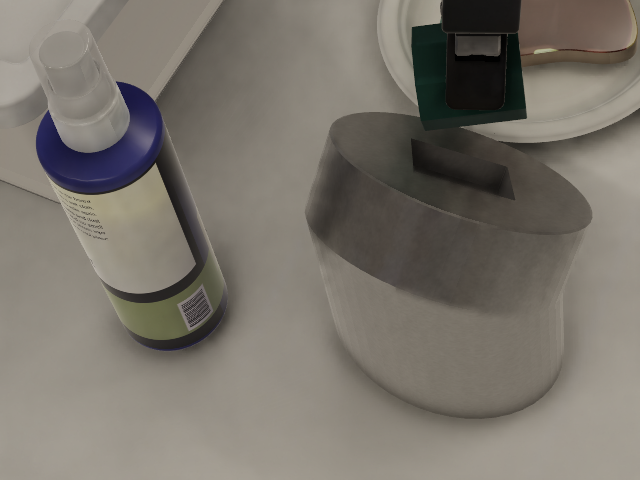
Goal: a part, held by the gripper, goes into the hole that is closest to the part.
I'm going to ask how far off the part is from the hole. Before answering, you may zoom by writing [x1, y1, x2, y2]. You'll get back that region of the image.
[320, 10, 550, 240]
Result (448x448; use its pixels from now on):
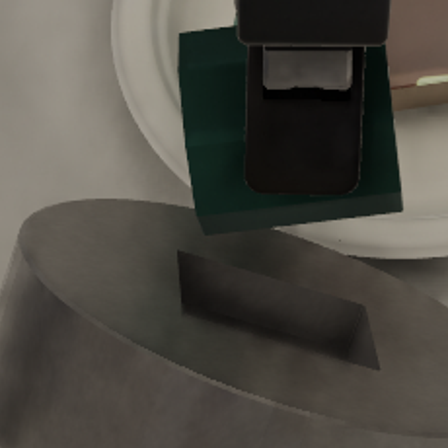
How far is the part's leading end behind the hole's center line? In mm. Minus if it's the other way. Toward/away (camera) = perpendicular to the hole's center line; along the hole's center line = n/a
2.9
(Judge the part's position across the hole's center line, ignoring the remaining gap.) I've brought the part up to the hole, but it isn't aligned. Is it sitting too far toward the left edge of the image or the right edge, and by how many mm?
The left edge, 2.2 mm
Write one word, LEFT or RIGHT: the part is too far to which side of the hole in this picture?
LEFT
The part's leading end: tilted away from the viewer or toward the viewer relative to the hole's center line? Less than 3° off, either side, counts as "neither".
away
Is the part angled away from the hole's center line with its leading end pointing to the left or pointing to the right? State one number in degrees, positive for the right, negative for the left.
23
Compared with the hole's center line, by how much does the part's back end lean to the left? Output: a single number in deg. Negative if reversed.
23
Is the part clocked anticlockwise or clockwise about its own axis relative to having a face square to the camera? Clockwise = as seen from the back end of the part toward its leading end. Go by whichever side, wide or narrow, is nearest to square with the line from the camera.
clockwise
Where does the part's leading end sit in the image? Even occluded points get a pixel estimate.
(302, 204)
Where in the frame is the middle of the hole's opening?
(276, 309)
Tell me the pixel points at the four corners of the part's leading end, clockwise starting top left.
(203, 193), (399, 169), (404, 215), (203, 239)
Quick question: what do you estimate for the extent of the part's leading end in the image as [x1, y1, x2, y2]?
[203, 169, 404, 239]
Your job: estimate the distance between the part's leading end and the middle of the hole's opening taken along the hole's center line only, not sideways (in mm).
22.0
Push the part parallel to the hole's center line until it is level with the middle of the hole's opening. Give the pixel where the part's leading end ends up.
(267, 301)
